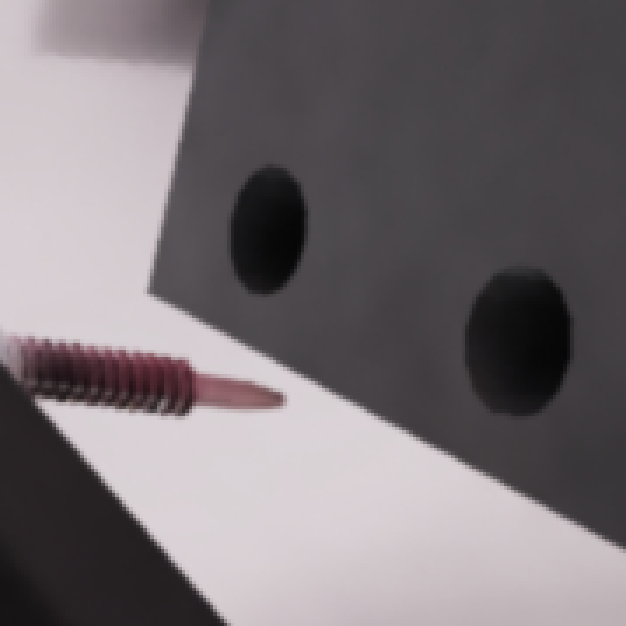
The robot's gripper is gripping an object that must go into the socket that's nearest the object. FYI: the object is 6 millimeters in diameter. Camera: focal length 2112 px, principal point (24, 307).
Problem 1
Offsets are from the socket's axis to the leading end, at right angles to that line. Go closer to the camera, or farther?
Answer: Closer.
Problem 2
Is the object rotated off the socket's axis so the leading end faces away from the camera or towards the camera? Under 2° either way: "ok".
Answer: ok
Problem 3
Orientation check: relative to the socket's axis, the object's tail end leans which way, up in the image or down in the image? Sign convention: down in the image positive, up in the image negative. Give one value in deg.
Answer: -3
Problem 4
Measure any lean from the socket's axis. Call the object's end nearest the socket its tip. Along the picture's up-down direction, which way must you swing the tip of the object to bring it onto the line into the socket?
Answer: Upward
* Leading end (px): (285, 401)
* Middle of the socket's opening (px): (516, 342)
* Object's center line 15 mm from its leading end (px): (92, 376)
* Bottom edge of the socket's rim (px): (511, 420)
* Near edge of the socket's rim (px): (572, 345)
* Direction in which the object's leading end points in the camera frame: [0.87, 0.13, 0.47]
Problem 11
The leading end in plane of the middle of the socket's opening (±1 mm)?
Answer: No
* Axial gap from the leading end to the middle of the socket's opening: 15.3 mm
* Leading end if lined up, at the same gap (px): (337, 327)
